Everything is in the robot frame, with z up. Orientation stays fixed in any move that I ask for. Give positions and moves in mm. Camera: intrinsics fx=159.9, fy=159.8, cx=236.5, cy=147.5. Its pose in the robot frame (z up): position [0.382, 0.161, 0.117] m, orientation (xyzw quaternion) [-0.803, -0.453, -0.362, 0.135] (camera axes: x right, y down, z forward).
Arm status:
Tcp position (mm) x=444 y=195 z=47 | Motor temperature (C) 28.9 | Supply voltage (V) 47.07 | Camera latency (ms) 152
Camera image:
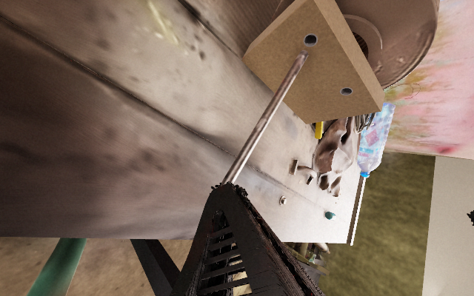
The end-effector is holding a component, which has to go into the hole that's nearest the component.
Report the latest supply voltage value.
47.07 V

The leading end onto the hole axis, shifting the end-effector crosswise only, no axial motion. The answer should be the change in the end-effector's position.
x=-2 y=-1 z=3
